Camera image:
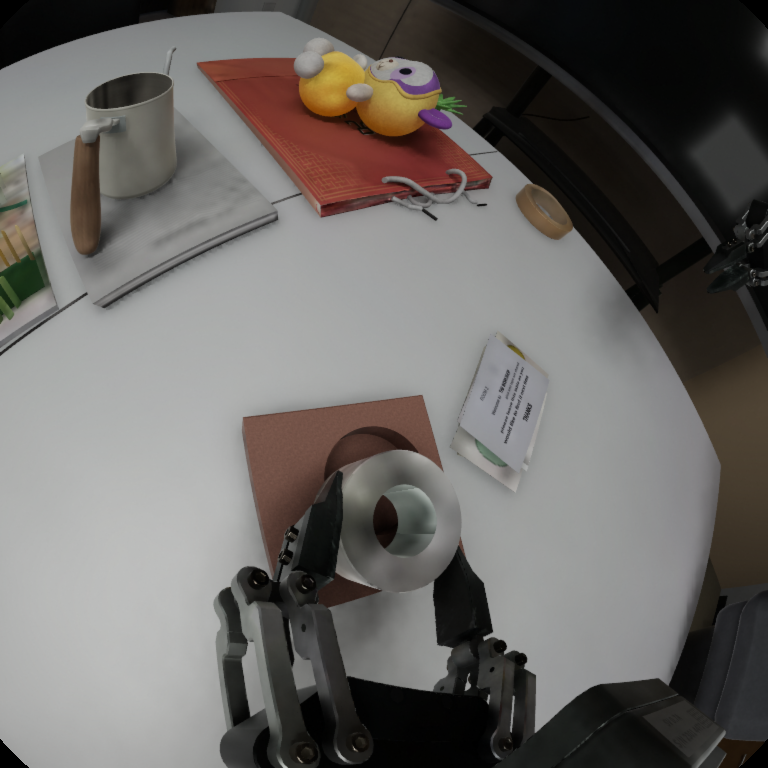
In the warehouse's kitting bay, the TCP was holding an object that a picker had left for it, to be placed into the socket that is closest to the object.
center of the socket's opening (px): (378, 479)
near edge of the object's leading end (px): (311, 533)
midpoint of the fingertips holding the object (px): (393, 503)
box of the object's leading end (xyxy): [311, 461, 422, 582]
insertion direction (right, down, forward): [-0.39, 0.36, 0.85]
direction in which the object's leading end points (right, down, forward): [-0.49, 0.33, 0.80]
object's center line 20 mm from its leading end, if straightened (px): (386, 521)
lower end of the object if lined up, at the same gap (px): (395, 474)
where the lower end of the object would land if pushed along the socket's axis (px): (355, 522)

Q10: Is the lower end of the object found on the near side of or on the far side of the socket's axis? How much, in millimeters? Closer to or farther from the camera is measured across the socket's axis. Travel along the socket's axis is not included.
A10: 18.9 mm to the near side

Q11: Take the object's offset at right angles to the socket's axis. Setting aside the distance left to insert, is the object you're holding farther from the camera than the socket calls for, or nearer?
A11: Nearer

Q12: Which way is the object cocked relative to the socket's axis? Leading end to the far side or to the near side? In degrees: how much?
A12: 7° to the near side
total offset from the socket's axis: 29.0 mm
